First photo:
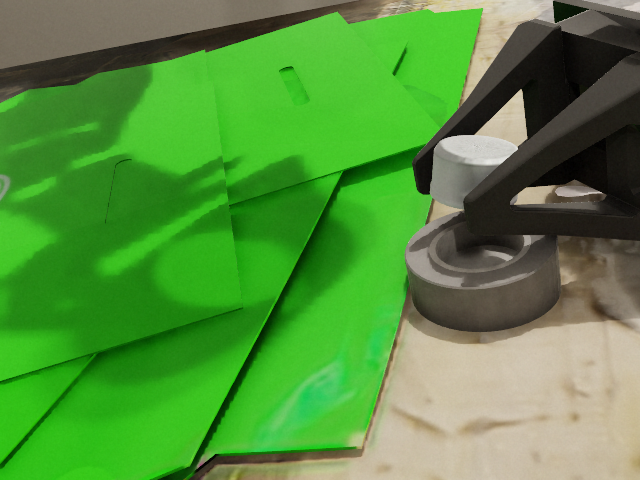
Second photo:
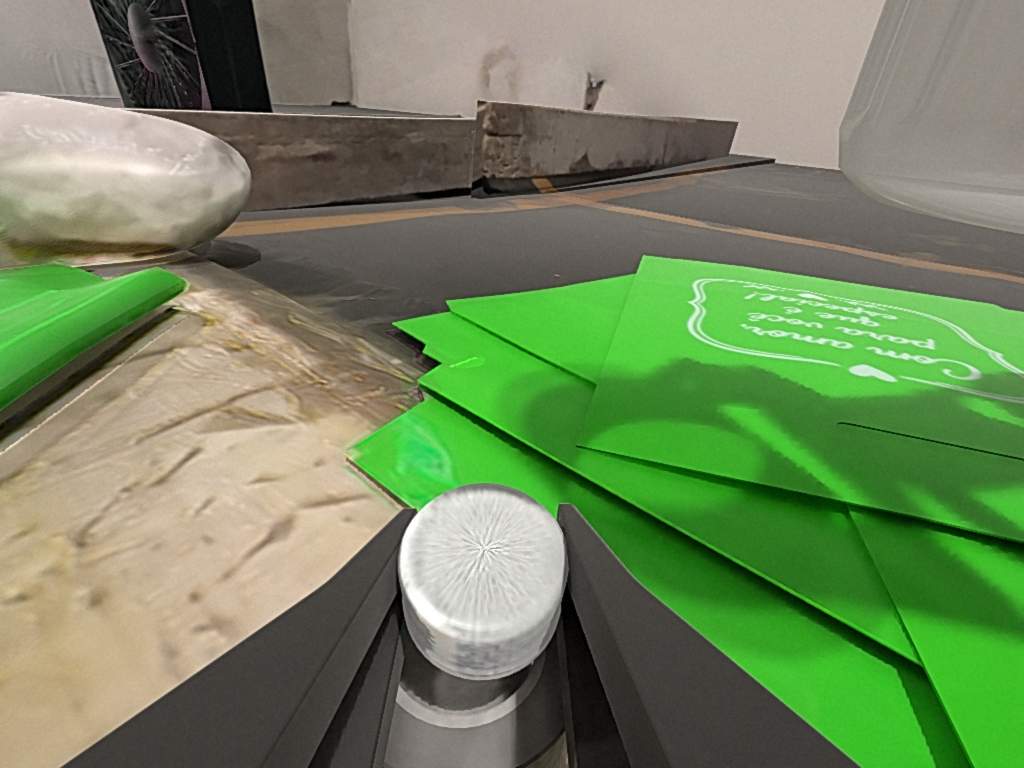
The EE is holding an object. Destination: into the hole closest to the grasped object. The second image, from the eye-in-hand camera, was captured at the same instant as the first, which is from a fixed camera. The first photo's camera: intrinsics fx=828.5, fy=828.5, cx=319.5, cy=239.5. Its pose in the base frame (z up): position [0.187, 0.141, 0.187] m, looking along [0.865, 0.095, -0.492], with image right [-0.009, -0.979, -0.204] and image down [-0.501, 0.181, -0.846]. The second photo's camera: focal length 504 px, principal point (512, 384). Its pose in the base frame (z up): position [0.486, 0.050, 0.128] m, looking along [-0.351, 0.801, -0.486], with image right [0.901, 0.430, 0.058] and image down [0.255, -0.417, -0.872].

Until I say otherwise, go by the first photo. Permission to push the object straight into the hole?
No. Tilt the object's upper end 12° left and 7° closer to the camera, pivoting on its bottom. Move the object 4.8 mm closer to the camera. Then push it straight in.
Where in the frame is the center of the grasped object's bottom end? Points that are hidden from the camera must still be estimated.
(473, 194)
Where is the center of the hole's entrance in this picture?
(479, 244)
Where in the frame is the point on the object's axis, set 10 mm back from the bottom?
(475, 168)
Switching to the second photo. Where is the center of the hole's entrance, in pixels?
(463, 638)
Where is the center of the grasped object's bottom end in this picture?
(483, 593)
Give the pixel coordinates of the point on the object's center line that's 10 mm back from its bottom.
(483, 569)
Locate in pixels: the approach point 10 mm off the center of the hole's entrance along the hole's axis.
(463, 609)
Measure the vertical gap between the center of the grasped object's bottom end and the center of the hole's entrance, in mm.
18.5
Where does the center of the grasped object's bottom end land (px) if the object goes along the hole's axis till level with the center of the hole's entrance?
(480, 650)
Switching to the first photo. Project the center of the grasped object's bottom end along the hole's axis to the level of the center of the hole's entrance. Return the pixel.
(478, 237)
